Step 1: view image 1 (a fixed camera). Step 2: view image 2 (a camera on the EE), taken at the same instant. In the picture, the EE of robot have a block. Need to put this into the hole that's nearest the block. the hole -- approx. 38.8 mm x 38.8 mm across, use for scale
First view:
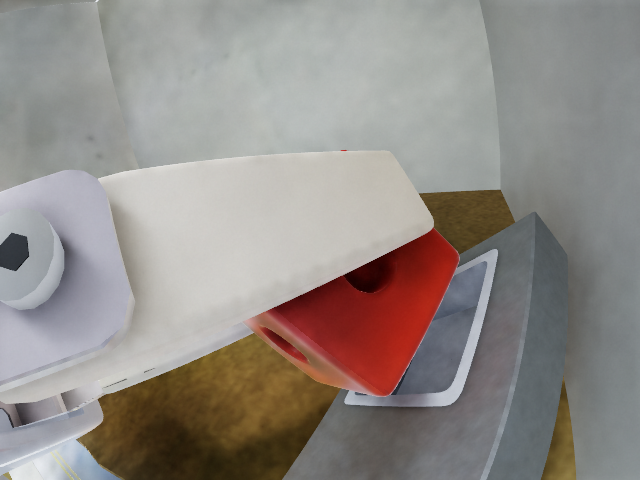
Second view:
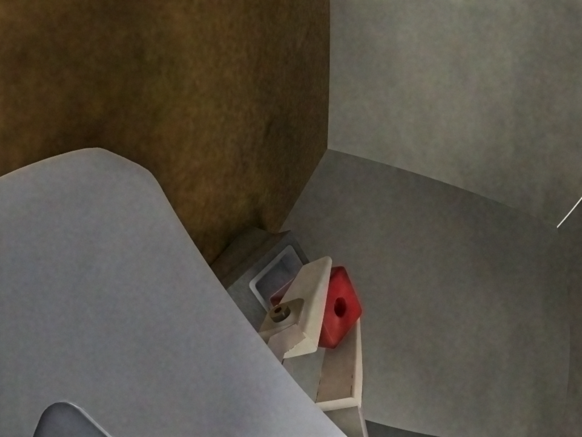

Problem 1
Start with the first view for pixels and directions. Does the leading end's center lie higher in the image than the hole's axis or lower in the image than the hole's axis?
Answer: Lower
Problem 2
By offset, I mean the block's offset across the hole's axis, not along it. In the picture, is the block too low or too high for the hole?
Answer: It's too low in the picture.
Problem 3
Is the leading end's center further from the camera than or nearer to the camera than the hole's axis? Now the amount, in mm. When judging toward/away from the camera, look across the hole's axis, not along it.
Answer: Nearer, 10.3 mm
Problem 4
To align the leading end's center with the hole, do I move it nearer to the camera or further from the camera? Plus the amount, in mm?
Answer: Further, 10.3 mm
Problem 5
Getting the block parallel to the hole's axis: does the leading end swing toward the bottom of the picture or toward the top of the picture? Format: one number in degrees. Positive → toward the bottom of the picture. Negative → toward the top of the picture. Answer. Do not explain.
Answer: 0
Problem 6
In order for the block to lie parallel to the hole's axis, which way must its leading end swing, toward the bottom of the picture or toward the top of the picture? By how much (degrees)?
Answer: 0 degrees
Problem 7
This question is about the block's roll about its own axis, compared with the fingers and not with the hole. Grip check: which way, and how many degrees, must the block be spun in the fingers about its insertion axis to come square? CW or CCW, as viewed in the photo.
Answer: CCW 8°
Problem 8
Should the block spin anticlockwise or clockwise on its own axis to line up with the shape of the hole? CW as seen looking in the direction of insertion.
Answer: Anticlockwise
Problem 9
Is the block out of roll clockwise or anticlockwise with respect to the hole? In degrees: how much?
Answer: Clockwise, 8 degrees
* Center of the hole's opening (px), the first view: (420, 333)
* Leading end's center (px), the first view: (388, 329)
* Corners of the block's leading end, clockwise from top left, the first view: (384, 288), (466, 255), (392, 402), (320, 384)
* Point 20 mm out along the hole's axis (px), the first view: (367, 288)
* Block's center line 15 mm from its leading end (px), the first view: (339, 288)
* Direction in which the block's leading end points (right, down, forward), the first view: [0.75, 0.66, 0.05]
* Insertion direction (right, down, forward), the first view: [0.76, 0.65, 0.05]
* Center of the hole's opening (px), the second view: (287, 289)
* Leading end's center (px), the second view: (297, 305)
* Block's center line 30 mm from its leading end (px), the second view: (334, 306)
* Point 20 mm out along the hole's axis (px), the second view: (308, 288)
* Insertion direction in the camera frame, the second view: [-0.66, 0.21, 0.72]
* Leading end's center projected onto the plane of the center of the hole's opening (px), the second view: (284, 305)
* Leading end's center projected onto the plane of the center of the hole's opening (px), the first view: (423, 358)
